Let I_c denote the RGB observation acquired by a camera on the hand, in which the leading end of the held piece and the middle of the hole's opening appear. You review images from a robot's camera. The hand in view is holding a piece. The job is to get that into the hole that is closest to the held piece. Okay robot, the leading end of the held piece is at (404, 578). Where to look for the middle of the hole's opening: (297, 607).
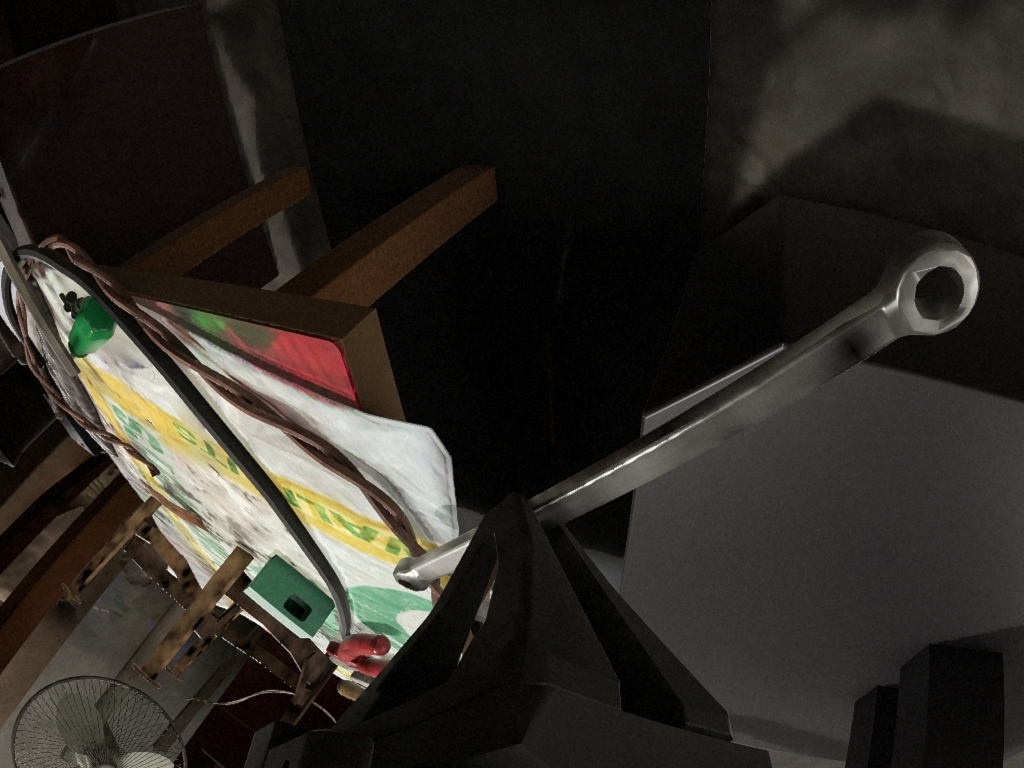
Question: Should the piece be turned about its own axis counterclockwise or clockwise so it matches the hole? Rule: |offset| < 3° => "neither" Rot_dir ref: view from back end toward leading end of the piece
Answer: clockwise
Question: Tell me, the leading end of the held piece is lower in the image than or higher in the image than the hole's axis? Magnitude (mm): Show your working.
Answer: Leading end at (404, 578), hole at (297, 607)
Gap along the axis ≈ 201.7 mm
Pushed straight in, it lands at (297, 608)
Its miss has a component of 0.4 px down in the image
Scale that way ≈ 1.36 px/mm
Offset = 0.4 / 1.36 = 0.3 mm
Answer: lower, 0.3 mm
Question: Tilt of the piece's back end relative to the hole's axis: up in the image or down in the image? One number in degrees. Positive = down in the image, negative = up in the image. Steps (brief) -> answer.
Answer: Leading end at (404, 578)
50 mm back along its center line: (479, 544)
If it were straight, that would be at (468, 558)
The difference has a component of 15.9 px up in the image
At about 3.19 px/mm, that's 15.9 / 3.19 = 5.0 mm
Its back end leans asin(5.0 / 50) = 6° that way, so its leading end points down in the image
Answer: -6
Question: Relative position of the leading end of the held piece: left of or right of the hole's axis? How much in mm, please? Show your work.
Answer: Leading end at (404, 578), hole at (297, 607)
Gap along the axis ≈ 201.7 mm
Pushed straight in, it lands at (297, 608)
Its miss has a component of 0.6 px left
Scale that way ≈ 1.36 px/mm
Offset = 0.6 / 1.36 = 0.4 mm
Answer: left, 0.4 mm
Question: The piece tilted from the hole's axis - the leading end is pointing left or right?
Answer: left
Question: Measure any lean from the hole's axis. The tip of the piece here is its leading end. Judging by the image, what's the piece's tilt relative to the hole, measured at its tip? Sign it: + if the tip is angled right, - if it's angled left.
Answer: -4°
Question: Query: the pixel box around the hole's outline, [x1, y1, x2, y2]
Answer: [281, 592, 313, 623]
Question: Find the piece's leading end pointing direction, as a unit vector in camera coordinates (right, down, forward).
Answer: [-0.61, 0.49, 0.62]
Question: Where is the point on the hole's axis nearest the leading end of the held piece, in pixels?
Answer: (405, 577)
